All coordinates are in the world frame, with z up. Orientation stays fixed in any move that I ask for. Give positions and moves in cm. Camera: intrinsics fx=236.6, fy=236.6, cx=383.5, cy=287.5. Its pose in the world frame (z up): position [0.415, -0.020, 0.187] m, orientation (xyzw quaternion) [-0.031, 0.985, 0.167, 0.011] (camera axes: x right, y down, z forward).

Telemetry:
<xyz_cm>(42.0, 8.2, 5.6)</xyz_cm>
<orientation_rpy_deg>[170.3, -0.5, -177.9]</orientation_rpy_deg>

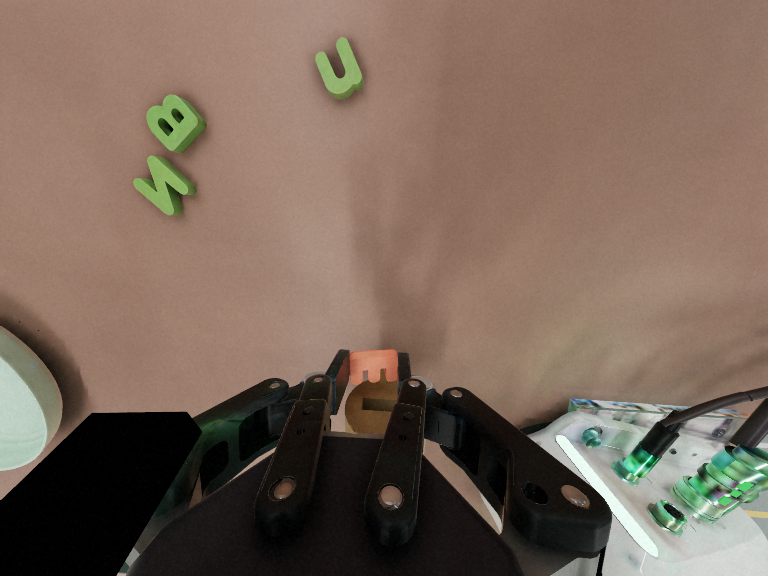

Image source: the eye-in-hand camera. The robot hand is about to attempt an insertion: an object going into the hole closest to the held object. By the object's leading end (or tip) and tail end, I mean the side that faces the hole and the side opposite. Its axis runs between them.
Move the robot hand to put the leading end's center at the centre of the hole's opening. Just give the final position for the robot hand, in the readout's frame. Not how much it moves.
(41.0, 9.5, 6.5)
